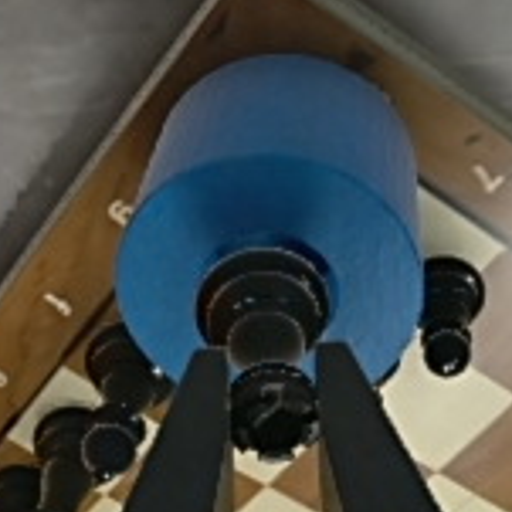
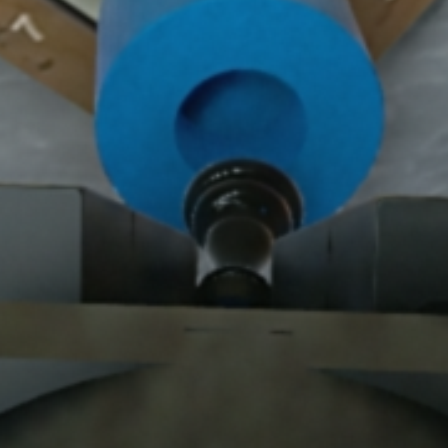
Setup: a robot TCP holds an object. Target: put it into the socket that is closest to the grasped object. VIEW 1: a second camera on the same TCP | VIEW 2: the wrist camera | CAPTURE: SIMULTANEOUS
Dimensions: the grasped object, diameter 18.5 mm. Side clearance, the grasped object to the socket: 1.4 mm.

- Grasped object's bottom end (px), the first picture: (261, 303)
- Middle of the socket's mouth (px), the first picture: (267, 294)
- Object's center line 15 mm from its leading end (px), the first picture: (267, 365)
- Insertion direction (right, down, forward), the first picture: [0.08, -0.40, 0.92]
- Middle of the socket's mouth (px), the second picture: (241, 128)
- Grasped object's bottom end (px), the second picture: (243, 204)
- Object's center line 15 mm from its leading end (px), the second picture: (237, 264)
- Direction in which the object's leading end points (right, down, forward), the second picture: [0.07, -0.49, 0.87]
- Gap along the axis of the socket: 12.1 mm
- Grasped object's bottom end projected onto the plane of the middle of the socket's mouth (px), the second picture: (237, 164)
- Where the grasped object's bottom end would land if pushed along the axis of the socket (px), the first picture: (268, 257)
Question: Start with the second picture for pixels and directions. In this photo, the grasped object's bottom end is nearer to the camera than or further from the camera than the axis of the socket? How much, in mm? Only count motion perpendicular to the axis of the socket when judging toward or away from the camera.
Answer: 6.3 mm further
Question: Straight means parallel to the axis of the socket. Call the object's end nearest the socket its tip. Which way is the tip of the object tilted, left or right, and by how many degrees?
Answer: Right, 9 degrees
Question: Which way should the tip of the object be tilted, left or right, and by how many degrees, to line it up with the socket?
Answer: Left, 9 degrees
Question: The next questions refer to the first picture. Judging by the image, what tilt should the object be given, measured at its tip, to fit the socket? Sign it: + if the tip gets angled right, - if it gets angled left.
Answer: 8°
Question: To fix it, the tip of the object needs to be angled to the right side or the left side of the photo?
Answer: It needs to be angled to the right side.
